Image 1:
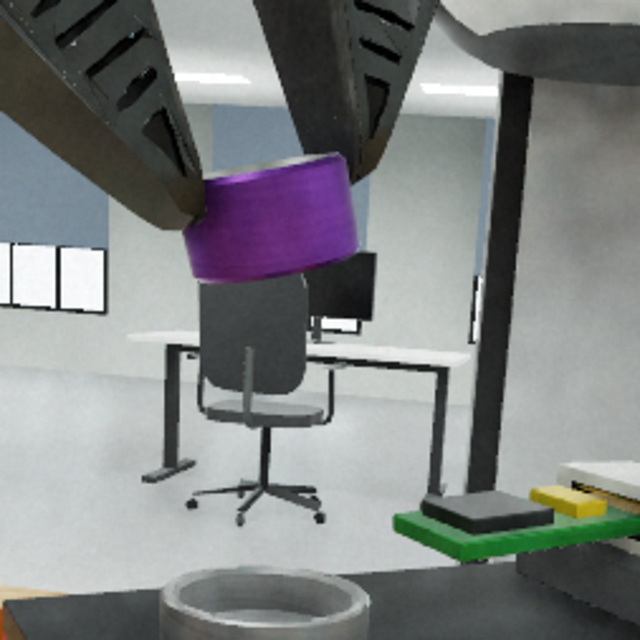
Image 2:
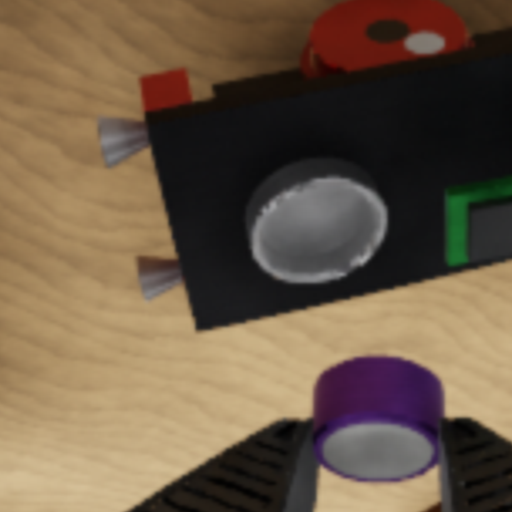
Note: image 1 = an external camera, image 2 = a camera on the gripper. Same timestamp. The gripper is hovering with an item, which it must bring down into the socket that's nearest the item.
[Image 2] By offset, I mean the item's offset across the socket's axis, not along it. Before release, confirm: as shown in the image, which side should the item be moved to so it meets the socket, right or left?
Left

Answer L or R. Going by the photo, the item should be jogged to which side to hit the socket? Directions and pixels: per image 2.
L

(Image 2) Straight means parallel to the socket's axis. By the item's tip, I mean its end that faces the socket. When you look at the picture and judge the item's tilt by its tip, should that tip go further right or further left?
The tip should go further left.

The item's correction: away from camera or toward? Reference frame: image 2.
Away from the camera.

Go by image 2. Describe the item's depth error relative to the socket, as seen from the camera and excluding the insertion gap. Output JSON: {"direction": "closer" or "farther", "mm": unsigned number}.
{"direction": "closer", "mm": 1.9}

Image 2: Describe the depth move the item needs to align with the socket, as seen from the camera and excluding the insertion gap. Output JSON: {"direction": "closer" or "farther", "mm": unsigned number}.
{"direction": "farther", "mm": 1.9}
